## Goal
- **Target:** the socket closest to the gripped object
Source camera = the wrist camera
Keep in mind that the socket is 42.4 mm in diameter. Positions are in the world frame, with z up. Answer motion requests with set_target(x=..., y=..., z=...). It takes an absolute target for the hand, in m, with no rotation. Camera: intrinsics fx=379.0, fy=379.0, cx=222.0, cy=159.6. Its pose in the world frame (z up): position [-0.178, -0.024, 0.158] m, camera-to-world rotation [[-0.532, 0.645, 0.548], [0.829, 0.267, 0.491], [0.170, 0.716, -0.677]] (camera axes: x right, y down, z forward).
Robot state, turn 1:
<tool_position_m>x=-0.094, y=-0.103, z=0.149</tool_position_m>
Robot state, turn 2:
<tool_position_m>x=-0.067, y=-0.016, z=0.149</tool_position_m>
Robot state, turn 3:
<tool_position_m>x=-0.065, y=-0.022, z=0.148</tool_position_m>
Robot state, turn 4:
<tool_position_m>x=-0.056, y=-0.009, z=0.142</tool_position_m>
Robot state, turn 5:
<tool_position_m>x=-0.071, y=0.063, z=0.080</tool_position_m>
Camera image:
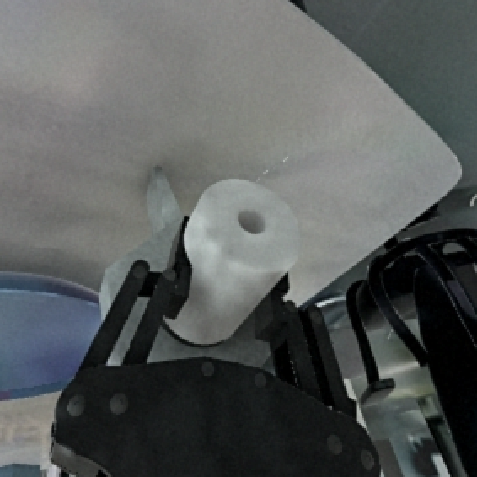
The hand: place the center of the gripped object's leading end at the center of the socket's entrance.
set_target(x=-0.070, y=0.063, z=0.079)

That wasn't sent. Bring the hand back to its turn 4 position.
set_target(x=-0.056, y=-0.009, z=0.142)
